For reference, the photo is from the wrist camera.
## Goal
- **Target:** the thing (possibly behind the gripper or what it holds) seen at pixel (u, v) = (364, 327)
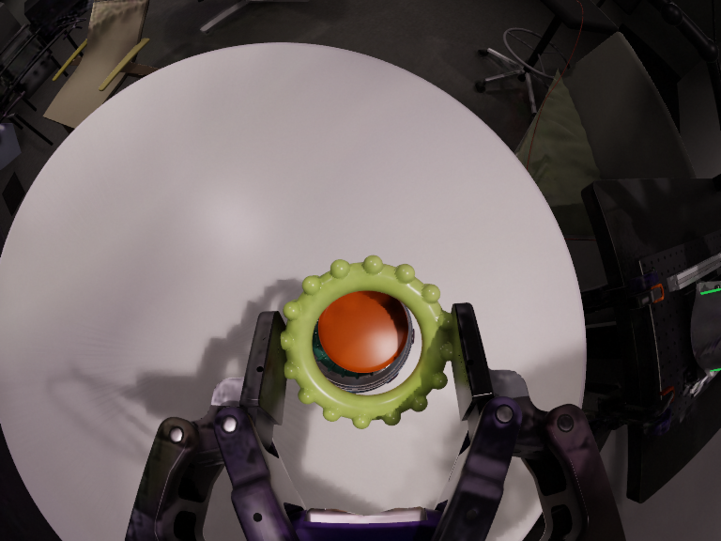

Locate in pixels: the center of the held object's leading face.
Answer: (367, 340)
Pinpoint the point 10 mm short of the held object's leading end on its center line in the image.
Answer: (367, 347)
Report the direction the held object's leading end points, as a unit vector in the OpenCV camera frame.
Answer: [0.03, -0.04, 1.00]
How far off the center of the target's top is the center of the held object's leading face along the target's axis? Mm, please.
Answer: Can't tell exactly when looking along the axis: probably 6 to 22 mm. A side view would settle it.
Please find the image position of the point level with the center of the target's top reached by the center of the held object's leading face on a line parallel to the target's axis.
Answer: (365, 340)
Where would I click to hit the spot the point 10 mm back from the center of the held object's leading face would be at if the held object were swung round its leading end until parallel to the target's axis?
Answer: (369, 340)
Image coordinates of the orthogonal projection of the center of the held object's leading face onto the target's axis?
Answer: (366, 326)
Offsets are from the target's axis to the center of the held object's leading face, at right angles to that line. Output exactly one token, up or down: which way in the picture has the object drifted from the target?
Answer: down
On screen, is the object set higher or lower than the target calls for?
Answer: lower
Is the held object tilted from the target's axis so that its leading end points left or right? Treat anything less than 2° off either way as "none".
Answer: right
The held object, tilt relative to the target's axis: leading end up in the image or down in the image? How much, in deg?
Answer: 14.6° up
